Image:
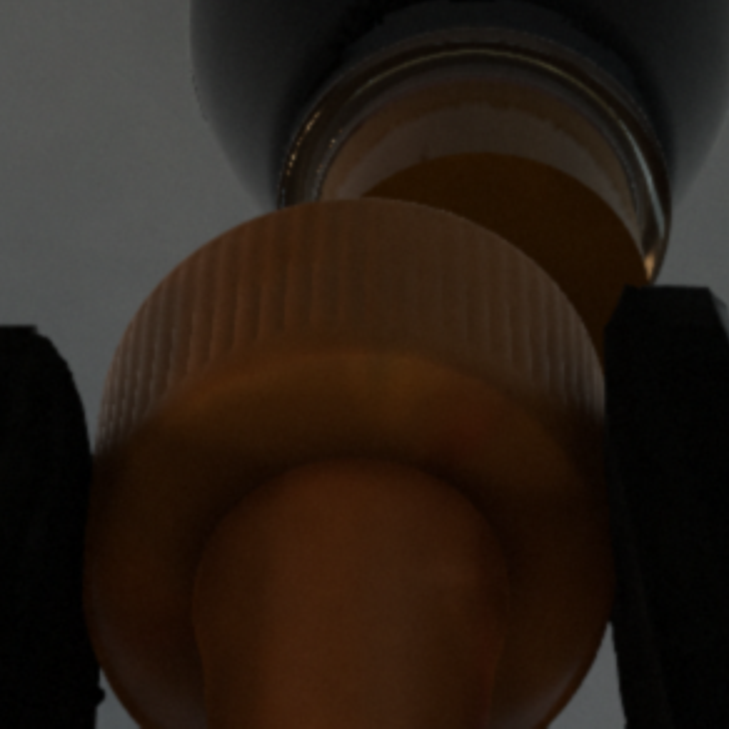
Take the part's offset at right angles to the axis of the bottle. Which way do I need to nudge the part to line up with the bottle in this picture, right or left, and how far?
Right, 8.1 mm
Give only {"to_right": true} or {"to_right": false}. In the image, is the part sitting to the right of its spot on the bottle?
{"to_right": false}
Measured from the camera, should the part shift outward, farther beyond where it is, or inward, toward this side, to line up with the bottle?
Outward
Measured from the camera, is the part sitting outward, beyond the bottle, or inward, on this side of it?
Inward
